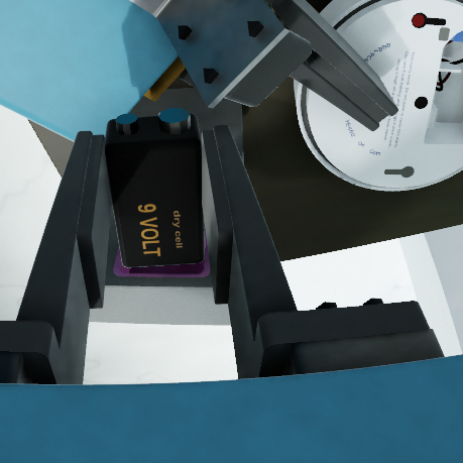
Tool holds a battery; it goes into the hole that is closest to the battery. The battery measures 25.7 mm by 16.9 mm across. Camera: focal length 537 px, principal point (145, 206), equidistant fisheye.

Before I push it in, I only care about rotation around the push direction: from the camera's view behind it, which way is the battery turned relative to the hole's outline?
Counterclockwise
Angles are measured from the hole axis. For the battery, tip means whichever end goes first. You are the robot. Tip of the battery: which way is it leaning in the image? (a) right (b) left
b
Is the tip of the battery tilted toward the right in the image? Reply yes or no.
no
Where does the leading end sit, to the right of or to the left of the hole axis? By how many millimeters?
0 mm
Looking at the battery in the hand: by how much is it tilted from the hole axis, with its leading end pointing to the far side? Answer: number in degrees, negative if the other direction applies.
-3
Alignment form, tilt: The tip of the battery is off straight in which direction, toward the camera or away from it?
The tip is off straight by 3° toward the camera.
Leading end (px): (163, 249)
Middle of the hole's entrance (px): (163, 252)
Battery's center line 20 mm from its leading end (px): (158, 200)
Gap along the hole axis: 2 mm
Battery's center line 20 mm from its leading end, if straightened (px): (156, 202)
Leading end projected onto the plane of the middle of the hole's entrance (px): (163, 253)
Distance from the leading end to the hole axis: 0 mm
